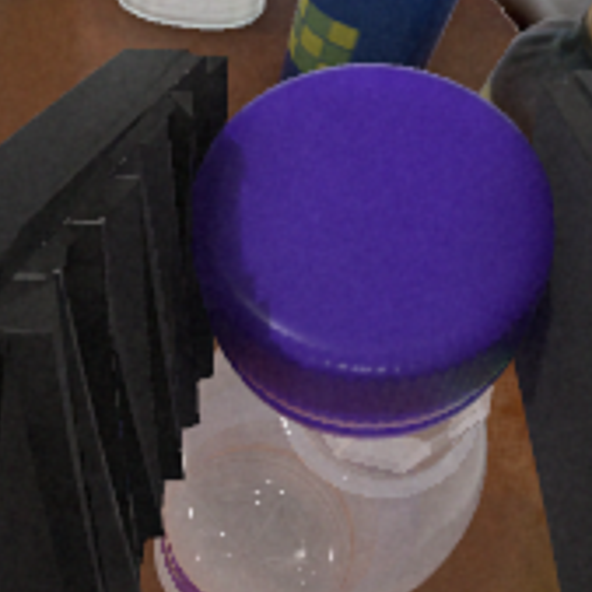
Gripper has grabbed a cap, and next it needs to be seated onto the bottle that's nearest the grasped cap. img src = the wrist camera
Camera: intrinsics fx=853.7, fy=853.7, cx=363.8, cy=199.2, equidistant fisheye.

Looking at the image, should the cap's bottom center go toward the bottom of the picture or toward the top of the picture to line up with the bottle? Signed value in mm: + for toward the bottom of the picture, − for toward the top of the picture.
-3.9
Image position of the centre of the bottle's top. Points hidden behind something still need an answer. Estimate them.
(409, 359)
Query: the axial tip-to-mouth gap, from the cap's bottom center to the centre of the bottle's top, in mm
27.4
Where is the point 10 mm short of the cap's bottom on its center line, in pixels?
(371, 237)
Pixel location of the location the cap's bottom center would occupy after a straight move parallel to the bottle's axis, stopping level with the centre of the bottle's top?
(316, 380)
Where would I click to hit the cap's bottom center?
(367, 290)
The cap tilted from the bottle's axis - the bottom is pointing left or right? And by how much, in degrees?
11.4 deg right
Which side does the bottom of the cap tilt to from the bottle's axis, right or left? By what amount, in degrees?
11.4 deg right
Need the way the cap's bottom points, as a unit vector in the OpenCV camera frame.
[-0.03, 0.54, 0.84]
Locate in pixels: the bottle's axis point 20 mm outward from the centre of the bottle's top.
(460, 296)
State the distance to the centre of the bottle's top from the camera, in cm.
11.0 cm
